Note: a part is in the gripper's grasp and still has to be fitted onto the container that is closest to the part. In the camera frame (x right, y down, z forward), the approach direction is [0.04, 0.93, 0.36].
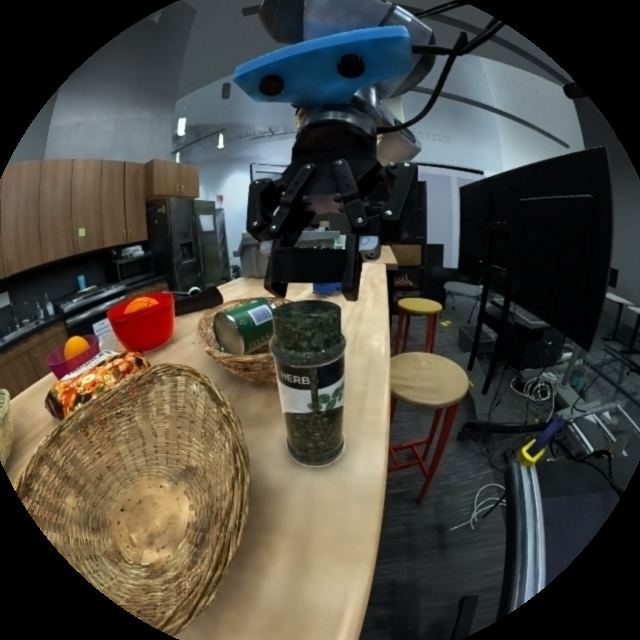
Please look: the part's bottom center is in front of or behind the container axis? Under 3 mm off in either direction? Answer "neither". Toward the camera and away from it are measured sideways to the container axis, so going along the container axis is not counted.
Behind
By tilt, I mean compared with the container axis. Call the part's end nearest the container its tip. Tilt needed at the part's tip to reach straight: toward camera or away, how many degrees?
Away, 8°
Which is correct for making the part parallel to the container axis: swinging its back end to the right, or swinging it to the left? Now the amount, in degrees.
3° left
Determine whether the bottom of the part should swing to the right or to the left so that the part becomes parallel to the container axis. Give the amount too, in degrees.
3° right
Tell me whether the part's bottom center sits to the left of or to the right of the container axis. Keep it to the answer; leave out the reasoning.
Right
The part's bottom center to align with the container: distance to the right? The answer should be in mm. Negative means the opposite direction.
-3.2
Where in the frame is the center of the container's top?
(306, 309)
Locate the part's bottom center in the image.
(309, 280)
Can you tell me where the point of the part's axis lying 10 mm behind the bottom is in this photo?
(310, 264)
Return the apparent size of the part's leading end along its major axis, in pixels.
78
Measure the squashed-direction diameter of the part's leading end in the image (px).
5
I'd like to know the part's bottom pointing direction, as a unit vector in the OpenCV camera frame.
[-0.01, 0.98, 0.22]
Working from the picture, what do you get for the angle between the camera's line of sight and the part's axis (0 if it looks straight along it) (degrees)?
87
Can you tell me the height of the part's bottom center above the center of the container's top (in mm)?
14.6
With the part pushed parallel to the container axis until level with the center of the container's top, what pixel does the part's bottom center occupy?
(311, 302)
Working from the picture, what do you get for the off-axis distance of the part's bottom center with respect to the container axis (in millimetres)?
14.5
